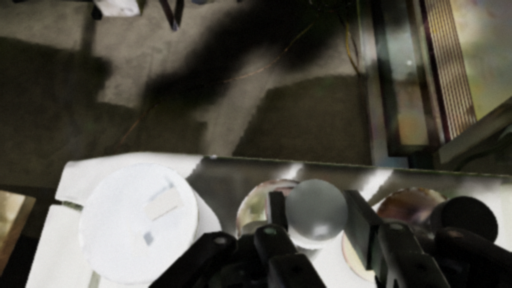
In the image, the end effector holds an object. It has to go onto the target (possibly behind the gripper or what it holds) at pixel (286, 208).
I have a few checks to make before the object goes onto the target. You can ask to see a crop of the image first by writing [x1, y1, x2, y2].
[230, 148, 370, 288]
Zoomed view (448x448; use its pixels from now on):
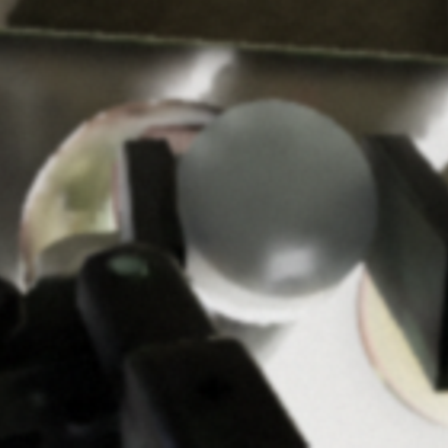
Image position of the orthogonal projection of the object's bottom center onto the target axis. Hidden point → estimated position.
(184, 184)
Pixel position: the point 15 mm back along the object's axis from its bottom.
(275, 203)
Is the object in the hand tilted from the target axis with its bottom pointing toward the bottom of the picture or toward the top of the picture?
Down
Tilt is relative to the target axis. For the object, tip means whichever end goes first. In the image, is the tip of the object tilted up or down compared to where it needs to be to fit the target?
down
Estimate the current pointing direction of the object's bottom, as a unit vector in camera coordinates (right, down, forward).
[-0.02, 0.43, 0.90]
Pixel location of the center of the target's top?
(181, 192)
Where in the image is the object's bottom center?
(258, 225)
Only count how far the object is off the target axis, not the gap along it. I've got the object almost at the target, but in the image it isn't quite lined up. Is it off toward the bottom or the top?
bottom
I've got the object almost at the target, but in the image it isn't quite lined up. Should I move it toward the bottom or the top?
top
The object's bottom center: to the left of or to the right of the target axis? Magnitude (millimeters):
11.9 mm right
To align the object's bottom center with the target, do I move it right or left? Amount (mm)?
11.9 mm left
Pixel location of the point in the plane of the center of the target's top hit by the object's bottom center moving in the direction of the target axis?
(253, 232)
